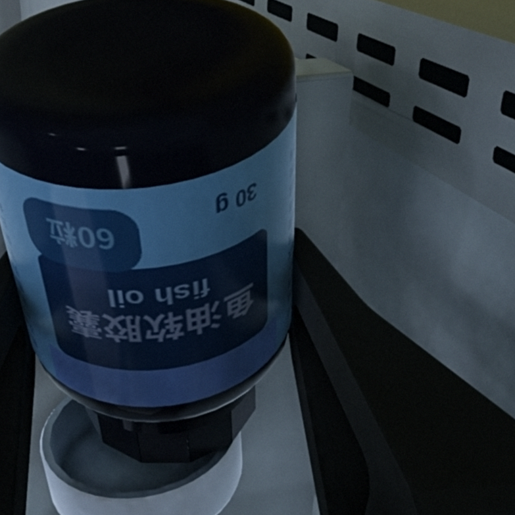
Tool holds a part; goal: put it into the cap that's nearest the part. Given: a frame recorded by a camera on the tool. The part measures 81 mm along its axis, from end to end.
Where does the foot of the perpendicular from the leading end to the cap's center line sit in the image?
(137, 408)
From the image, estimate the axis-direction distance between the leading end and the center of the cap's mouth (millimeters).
4.4
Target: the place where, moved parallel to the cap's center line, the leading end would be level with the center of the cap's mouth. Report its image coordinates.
(173, 409)
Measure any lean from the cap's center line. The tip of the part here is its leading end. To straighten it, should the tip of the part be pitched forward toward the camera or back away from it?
The tip should be pitched forward toward the camera.
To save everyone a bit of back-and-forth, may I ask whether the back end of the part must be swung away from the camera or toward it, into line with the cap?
Away
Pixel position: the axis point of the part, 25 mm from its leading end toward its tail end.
(162, 309)
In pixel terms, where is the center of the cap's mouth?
(140, 424)
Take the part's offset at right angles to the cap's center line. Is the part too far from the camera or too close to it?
Too far from the camera, by 3.5 mm.
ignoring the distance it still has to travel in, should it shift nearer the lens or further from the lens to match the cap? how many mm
nearer the lens, 3.5 mm
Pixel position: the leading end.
(171, 393)
